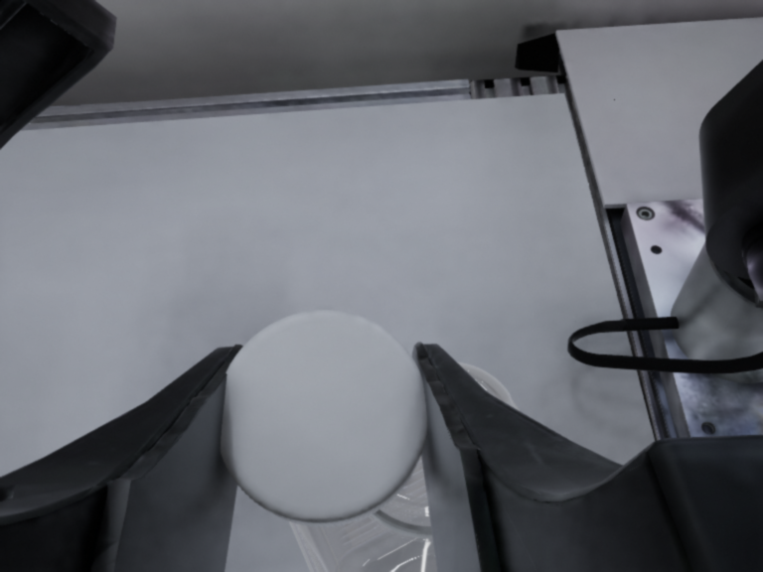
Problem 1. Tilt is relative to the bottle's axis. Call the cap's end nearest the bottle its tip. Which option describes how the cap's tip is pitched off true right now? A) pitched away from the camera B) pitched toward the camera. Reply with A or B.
A
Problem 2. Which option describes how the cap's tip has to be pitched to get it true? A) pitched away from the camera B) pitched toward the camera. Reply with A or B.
B
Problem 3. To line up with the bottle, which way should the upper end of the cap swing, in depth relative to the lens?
Away from the lens
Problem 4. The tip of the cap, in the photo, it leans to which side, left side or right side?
left
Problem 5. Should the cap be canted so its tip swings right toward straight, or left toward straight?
Right
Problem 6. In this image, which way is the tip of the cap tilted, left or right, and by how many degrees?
Left, 2 degrees
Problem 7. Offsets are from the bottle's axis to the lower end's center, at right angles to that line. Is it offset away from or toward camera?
Toward
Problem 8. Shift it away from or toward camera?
Away
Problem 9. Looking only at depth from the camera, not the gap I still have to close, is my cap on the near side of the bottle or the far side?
It's on the near side.
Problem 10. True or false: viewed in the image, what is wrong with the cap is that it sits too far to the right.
False
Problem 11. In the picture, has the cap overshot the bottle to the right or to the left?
It has overshot to the left.
